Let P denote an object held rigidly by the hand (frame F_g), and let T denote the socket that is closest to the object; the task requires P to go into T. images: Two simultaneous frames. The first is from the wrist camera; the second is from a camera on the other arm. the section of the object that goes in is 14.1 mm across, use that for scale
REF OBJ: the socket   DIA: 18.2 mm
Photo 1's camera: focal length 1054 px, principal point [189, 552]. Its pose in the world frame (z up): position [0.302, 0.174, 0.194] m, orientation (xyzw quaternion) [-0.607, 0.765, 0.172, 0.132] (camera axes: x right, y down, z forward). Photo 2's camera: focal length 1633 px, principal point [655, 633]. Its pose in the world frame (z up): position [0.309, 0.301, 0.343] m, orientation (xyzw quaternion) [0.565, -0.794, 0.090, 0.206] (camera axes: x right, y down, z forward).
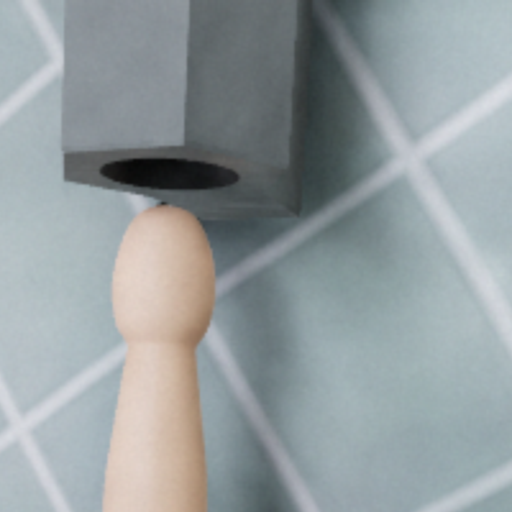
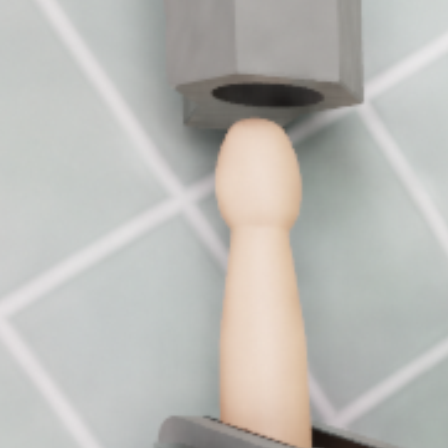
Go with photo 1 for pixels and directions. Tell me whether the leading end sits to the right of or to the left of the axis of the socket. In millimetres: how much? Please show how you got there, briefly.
Leading end at [167, 207], socket at [169, 175]
Gap along the axis ≈ 3.5 mm
Pushed straight in, it lands at [168, 180]
Its miss has a component of 1.1 px left
Scale that way ≈ 7.63 px/mm
Offset = 1.1 / 7.63 = 0.1 mm
So: Left, 0.1 mm

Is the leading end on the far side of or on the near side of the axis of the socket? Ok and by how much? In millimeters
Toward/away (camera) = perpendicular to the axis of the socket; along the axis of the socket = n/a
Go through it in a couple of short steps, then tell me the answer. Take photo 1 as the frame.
Photo 1: leading end at [167, 207], socket at [169, 175]
Photo 2: leading end at [256, 119], socket at [268, 95]
Let g be the gap along the axis, d the offset away from photo 1's camera, and s the offset to the right in photo 1
s ≈ -0.1 mm
In photo 1 it looks 4.1 mm out along the axis: 0.98 g + 0.21 d = 4.1
In photo 2 it looks -2.0 mm across the axis (right is positive): -0.62 d + 0.78 s = -2.0
Solving: g = 3.5 mm, d = 3.1 mm
So: Far side, 3.1 mm
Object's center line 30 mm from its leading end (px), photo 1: [158, 434]
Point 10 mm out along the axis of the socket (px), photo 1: [166, 254]
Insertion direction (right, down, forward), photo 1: [0.04, -0.99, -0.13]
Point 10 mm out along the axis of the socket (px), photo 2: [270, 157]
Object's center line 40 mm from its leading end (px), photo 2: [263, 363]
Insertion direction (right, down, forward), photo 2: [-0.01, -0.99, -0.10]
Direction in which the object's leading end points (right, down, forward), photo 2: [0.00, -0.99, -0.11]
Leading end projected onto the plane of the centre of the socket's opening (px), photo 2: [256, 98]

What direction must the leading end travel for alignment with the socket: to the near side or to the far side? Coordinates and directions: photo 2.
Near side
